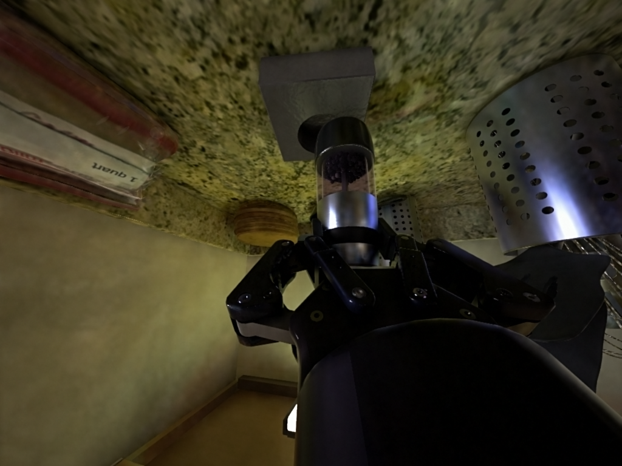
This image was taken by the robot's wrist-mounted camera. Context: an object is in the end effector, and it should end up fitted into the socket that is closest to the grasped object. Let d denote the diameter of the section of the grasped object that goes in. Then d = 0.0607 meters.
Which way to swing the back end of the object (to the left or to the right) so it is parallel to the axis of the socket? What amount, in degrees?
Right, 1°

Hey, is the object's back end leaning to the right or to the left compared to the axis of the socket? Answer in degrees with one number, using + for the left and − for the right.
1

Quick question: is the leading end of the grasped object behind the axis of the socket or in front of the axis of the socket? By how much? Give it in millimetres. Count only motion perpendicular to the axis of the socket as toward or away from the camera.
In front, 19.4 mm

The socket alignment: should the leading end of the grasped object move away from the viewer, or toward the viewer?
Away

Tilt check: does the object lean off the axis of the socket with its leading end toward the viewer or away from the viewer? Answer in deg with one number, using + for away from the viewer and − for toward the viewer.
0
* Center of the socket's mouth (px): (322, 136)
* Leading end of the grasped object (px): (342, 137)
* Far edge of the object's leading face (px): (342, 155)
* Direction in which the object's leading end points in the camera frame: [0.01, -0.96, 0.29]
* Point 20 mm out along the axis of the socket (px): (322, 149)
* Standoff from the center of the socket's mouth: 24.7 mm
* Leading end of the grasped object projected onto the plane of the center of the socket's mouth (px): (341, 120)
